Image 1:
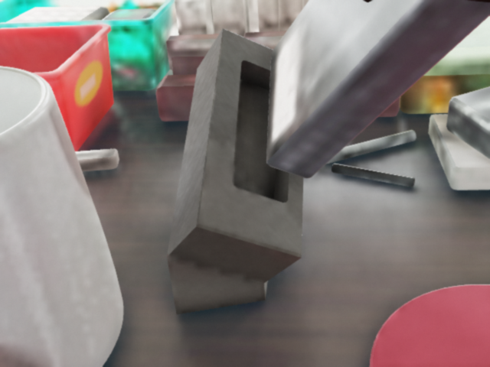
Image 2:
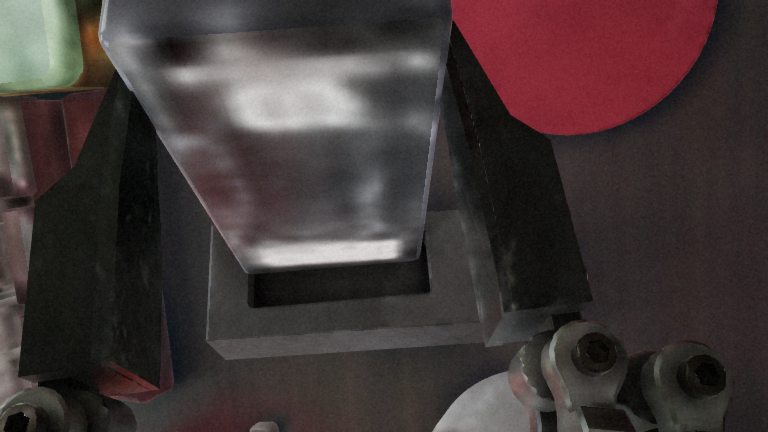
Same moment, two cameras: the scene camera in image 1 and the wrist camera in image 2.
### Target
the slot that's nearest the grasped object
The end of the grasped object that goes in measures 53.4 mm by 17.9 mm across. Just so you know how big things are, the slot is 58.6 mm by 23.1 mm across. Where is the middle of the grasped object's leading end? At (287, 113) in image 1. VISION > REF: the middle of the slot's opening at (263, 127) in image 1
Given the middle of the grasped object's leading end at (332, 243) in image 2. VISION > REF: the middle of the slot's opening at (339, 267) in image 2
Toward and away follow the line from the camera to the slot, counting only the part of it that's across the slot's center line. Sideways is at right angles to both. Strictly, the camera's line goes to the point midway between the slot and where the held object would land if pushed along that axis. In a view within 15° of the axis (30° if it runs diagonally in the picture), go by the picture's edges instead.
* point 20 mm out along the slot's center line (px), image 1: (290, 97)
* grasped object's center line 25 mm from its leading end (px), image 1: (324, 72)
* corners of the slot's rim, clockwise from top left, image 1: (242, 58), (292, 79), (287, 204), (228, 184)
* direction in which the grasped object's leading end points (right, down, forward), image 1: [-0.43, 0.46, 0.78]
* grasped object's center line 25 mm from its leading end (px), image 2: (325, 210)
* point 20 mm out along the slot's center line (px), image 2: (334, 244)
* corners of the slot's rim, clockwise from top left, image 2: (248, 240), (427, 229), (433, 296), (247, 308)
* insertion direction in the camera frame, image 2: [0.01, 0.42, 0.91]
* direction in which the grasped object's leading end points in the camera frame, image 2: [0.00, 0.40, 0.92]
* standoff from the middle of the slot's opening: 10.1 mm
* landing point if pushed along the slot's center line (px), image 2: (334, 255)
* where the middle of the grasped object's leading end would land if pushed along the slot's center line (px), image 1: (274, 128)
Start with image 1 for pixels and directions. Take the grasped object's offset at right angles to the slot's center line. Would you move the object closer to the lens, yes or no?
Yes
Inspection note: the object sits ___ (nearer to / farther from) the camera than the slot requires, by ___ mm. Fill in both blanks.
Farther from, 3.4 mm
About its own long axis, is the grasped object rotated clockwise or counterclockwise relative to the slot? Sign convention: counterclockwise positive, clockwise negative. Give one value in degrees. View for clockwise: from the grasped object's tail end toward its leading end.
0
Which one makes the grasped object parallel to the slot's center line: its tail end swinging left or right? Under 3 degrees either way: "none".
none
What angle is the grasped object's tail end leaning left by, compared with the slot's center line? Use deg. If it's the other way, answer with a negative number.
+1
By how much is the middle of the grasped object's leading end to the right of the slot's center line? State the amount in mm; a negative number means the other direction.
+3.2
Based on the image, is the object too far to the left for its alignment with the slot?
No
